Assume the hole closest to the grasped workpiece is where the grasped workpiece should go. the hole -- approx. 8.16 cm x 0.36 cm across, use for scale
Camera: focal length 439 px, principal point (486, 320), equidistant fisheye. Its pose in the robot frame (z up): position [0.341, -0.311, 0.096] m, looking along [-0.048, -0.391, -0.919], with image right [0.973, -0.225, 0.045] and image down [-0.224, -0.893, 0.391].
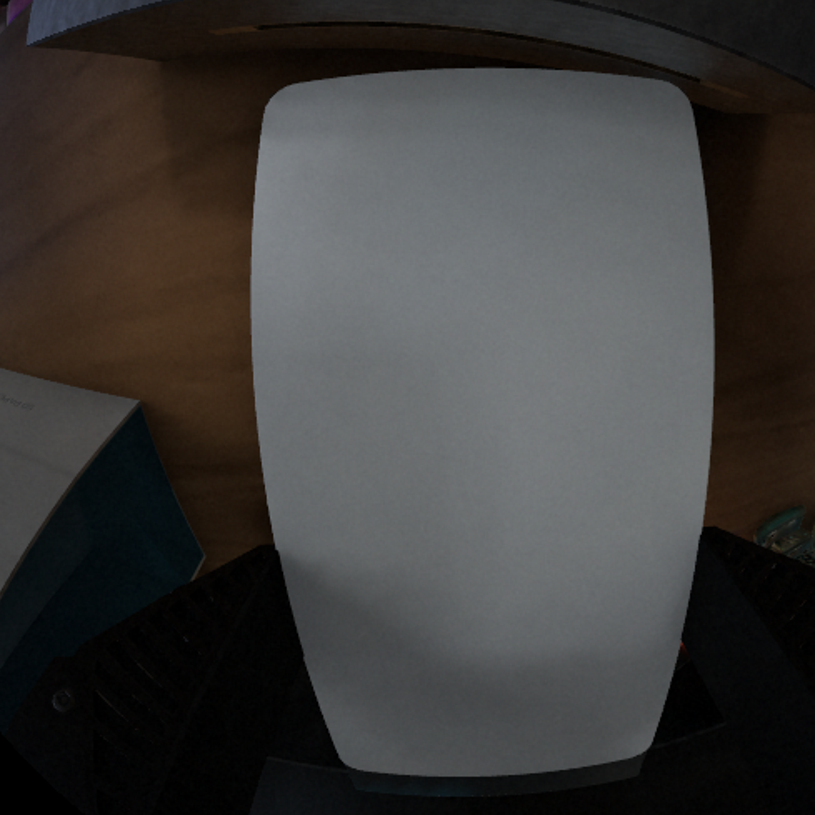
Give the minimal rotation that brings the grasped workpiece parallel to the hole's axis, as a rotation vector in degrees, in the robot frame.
[22, -8, -7]

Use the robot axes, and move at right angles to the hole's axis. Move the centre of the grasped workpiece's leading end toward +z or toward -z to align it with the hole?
+z

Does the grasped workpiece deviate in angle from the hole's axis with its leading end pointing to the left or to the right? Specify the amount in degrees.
7° left

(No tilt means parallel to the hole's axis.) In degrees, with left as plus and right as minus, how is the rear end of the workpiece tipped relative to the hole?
-7°

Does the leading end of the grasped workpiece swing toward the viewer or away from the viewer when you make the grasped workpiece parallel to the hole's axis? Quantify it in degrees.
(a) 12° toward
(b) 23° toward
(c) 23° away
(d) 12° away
b

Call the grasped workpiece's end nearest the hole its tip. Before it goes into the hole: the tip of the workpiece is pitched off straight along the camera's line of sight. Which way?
Away from the lens

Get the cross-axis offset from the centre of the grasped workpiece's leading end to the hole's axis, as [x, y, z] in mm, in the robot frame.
[-0.4, 0.1, 7.4]

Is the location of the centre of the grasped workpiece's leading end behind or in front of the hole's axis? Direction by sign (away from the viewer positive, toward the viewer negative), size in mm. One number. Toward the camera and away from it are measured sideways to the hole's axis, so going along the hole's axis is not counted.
7.4

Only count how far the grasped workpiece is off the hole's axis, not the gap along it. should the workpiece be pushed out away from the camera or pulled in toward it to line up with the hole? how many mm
pulled in toward the camera, 7.4 mm

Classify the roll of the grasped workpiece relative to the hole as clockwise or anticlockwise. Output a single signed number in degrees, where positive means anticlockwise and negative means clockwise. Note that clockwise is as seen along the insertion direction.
2

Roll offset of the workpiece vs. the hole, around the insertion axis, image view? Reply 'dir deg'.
ccw 2
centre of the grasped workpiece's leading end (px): (479, 70)
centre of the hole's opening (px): (483, 32)
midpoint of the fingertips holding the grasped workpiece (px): (489, 564)
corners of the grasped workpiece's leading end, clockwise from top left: (281, 84), (674, 80), (668, 87), (286, 91)
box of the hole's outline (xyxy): [250, 26, 709, 83]
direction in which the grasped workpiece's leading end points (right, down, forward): [-0.03, -1.00, 0.00]
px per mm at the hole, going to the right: 6.1
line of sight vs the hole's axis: 75°
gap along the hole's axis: 5.8 mm
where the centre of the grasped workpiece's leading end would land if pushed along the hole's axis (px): (483, 41)
